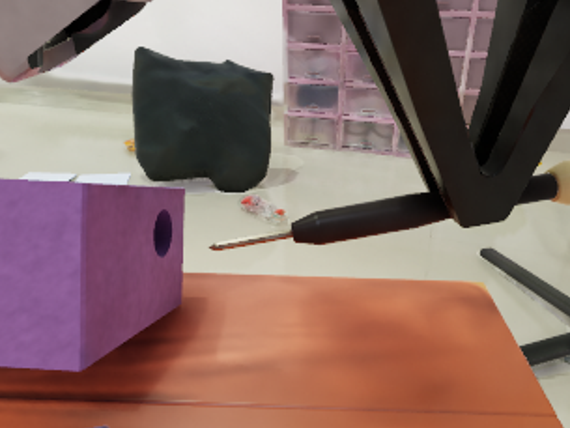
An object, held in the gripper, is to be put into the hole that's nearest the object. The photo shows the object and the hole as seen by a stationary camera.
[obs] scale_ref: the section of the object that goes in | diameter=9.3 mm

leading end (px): (207, 248)
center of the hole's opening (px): (163, 233)
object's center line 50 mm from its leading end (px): (392, 214)
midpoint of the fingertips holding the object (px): (467, 212)
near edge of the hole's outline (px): (153, 232)
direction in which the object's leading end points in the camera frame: [-0.98, 0.18, -0.10]
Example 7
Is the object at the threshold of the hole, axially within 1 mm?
no
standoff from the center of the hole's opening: 14 mm
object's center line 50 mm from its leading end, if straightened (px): (400, 258)
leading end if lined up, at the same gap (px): (214, 236)
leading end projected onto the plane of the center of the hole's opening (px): (153, 245)
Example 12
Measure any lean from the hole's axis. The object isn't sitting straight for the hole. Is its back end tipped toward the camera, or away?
Away
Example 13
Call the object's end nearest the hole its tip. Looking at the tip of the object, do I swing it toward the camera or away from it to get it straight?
Away
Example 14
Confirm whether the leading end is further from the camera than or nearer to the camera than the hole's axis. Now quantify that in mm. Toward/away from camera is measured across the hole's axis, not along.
nearer, 6 mm
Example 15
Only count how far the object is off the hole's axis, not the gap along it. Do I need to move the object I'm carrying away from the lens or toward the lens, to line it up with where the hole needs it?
I need to move it away from the lens.
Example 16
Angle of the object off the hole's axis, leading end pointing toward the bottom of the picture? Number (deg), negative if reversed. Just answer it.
13
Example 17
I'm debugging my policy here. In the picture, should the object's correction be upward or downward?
Upward
